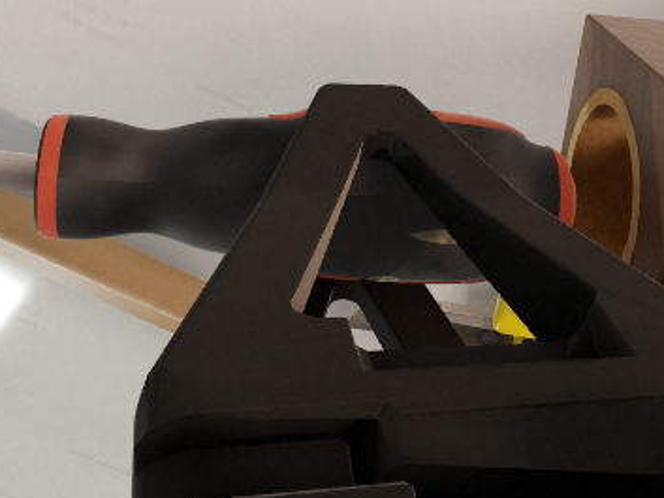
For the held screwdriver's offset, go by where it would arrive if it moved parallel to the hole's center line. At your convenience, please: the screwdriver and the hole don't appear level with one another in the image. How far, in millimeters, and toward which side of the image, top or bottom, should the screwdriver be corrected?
Toward the top, 2.2 mm
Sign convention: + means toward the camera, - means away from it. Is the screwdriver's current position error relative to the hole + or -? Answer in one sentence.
The error is -.
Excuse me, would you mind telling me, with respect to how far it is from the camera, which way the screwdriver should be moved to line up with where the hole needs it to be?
Nearer the camera
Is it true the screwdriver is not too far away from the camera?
No
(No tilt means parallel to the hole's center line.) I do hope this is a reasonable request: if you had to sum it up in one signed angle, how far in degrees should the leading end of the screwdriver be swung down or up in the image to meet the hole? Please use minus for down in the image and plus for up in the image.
+2°
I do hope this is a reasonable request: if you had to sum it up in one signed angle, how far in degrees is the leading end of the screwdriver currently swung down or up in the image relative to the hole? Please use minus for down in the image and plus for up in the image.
-2°
